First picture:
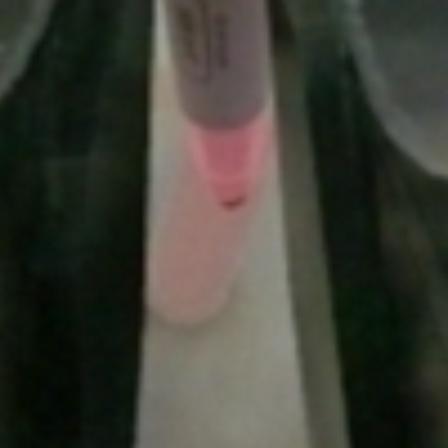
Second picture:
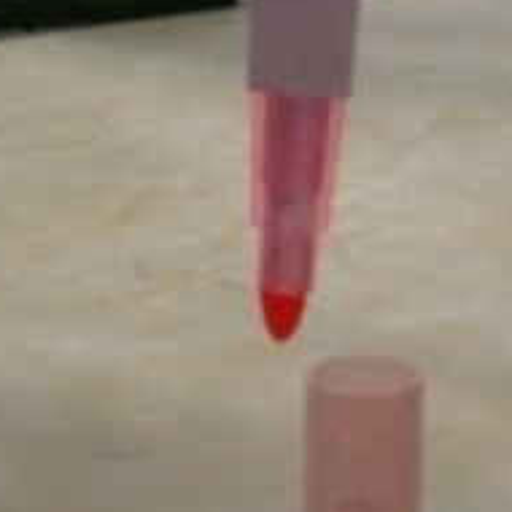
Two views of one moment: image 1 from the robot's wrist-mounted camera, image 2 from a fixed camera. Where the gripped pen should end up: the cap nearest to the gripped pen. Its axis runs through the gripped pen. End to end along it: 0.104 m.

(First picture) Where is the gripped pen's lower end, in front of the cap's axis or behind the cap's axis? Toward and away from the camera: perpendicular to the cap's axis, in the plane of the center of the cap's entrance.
In front

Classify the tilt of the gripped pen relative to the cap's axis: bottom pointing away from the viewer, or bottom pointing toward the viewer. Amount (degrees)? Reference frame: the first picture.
Away, 4.1°

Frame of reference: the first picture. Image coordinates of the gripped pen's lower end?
(230, 202)

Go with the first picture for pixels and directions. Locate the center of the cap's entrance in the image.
(235, 138)

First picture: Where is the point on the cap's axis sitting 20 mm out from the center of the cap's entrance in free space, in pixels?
(264, 54)

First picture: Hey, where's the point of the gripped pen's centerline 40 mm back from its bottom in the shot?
(218, 20)

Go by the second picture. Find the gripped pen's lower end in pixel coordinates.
(280, 343)

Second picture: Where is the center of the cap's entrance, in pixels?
(364, 373)

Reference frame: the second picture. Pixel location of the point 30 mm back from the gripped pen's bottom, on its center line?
(300, 59)

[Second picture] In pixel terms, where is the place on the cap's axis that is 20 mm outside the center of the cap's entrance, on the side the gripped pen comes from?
(368, 187)

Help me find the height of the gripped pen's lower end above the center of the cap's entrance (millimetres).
1.9 mm

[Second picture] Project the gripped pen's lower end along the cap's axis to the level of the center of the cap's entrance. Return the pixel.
(280, 359)

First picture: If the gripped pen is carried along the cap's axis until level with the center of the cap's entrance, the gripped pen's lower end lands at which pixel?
(228, 209)

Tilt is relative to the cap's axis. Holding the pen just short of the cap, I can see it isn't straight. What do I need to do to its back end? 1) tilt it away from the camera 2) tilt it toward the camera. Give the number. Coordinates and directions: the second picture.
2

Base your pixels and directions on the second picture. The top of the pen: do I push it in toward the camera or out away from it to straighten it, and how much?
In toward the camera, 11.7 degrees
